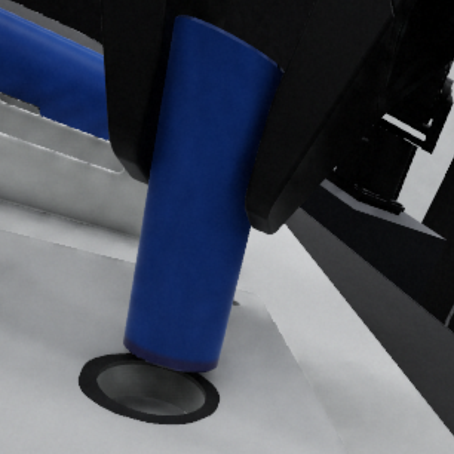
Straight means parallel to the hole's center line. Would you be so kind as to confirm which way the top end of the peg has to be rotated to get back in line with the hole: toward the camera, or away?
Toward

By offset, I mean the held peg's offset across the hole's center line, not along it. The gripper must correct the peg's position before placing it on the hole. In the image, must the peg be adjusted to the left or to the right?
To the left

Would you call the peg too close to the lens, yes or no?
No
